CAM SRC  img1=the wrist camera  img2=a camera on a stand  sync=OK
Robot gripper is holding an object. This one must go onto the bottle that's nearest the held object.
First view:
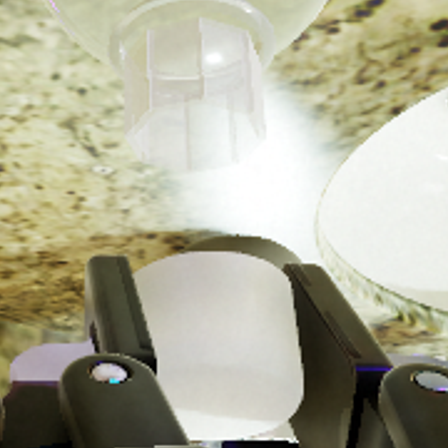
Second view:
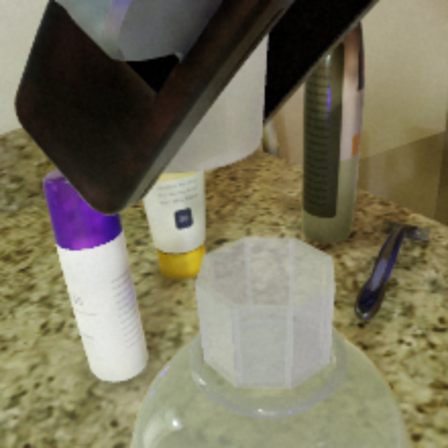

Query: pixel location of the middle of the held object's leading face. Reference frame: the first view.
[204, 297]

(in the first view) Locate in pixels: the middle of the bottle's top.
[195, 138]

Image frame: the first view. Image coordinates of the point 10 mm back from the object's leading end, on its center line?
[209, 353]

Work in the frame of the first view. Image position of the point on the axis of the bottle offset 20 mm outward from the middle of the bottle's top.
[202, 250]

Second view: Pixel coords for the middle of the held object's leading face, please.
[166, 134]

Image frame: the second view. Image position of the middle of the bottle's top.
[265, 269]

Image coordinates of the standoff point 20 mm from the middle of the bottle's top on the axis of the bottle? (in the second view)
[262, 147]

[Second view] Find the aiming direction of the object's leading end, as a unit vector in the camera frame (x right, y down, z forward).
[-0.06, 0.79, 0.61]

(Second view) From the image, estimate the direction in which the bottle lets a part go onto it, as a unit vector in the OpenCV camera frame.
[0.05, 0.83, 0.56]

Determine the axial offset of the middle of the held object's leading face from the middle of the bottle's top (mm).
21.2

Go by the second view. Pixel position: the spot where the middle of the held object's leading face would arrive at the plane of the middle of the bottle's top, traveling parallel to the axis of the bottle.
[181, 256]

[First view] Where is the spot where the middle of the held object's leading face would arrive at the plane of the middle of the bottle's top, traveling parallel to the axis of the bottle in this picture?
[197, 183]

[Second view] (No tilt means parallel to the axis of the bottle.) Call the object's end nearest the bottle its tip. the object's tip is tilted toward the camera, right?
no

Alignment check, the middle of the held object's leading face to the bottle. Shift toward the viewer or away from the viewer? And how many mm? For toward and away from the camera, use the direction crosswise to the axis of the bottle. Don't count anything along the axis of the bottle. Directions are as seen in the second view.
6.1 mm toward

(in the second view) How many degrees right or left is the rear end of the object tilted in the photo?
6° right.

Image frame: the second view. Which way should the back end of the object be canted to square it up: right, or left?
It should be canted left.

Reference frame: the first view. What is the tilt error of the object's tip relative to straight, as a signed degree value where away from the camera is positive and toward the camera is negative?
+7°

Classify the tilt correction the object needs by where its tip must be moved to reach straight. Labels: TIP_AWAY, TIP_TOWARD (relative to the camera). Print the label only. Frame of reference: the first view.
TIP_TOWARD
